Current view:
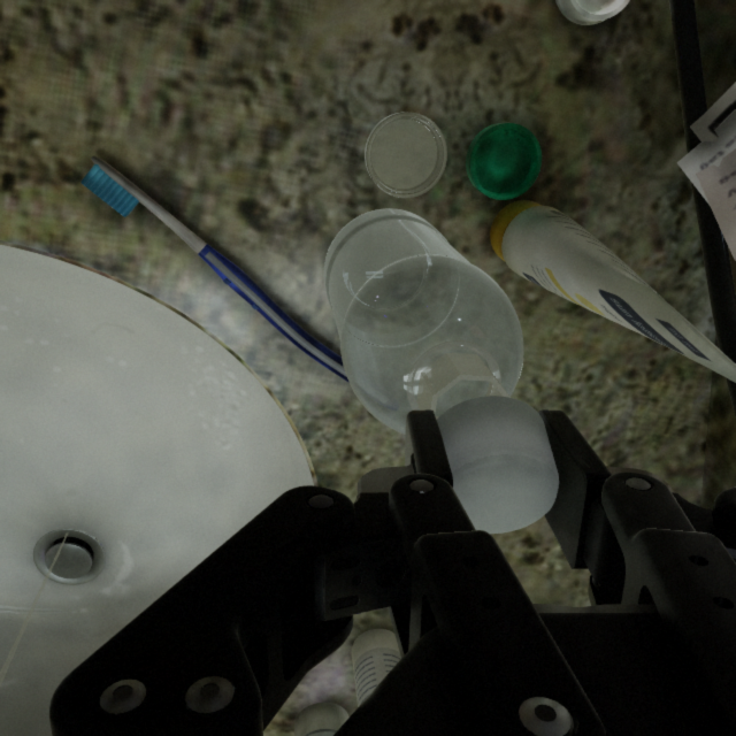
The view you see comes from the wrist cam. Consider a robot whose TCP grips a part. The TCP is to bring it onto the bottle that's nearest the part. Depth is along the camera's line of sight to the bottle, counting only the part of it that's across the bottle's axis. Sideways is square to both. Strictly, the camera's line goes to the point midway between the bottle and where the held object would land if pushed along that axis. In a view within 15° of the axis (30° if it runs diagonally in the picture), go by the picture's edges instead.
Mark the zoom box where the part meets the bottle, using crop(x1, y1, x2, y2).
crop(370, 370, 560, 560)
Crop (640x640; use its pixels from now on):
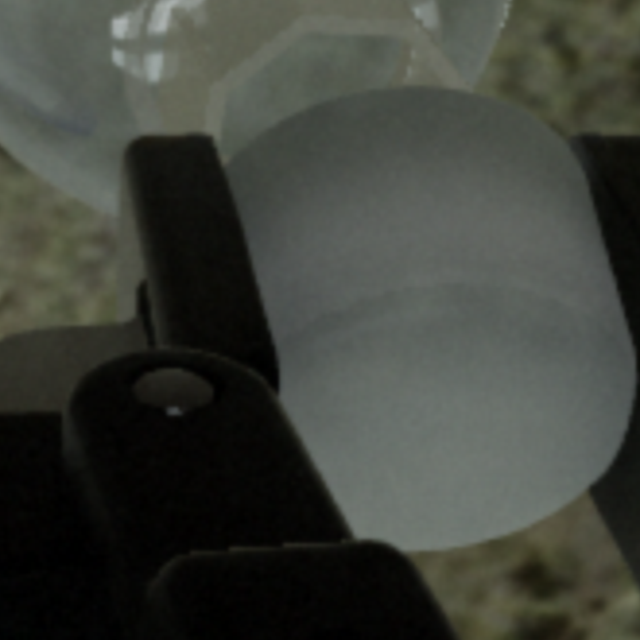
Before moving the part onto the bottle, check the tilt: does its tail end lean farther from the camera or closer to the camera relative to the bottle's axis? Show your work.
If it were straight, the part would be seen about 33° from end-on
It's seen about 47° from end-on
Its tail end leans 47 - 33 = 14° farther from the camera, so its leading end points closer to the camera
=> farther
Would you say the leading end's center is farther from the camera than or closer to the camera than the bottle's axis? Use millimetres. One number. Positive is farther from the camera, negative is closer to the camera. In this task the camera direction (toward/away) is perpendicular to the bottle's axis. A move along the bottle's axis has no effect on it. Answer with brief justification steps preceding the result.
Leading end at [389, 230], bottle at [337, 146]
Gap along the axis ≈ 14.6 mm
Pushed straight on, it lands at [339, 142]
Its miss has a component of 2.8 px closer to the camera
Scale that way ≈ 10.99 px/mm
Offset = 2.8 / 10.99 = 0.3 mm
=> -0.3
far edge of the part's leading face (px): [465, 342]
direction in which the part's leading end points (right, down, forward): [-0.02, -0.64, 0.77]
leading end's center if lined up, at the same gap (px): [387, 234]
